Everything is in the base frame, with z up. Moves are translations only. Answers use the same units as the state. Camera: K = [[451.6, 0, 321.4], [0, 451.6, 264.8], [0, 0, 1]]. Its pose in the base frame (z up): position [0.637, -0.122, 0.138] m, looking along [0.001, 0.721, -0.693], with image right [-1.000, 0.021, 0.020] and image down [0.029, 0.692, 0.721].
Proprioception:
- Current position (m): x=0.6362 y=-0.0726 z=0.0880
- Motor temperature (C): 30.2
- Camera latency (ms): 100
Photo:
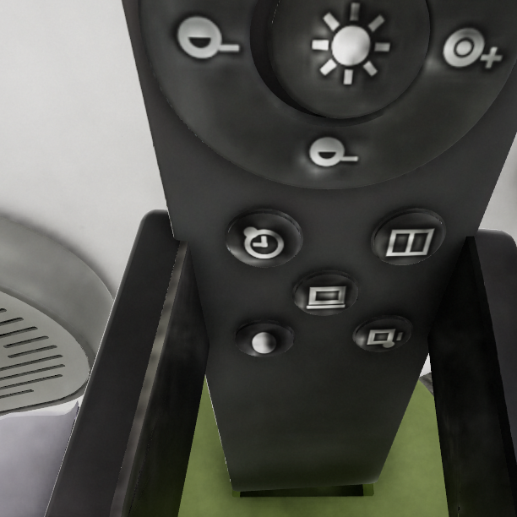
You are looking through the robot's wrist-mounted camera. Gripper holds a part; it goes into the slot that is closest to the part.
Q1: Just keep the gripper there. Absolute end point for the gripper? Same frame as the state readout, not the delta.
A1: x=0.6362 y=-0.0726 z=0.0880
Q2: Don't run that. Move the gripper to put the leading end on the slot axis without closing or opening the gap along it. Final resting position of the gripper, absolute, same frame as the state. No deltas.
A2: x=0.6363 y=-0.0726 z=0.0875
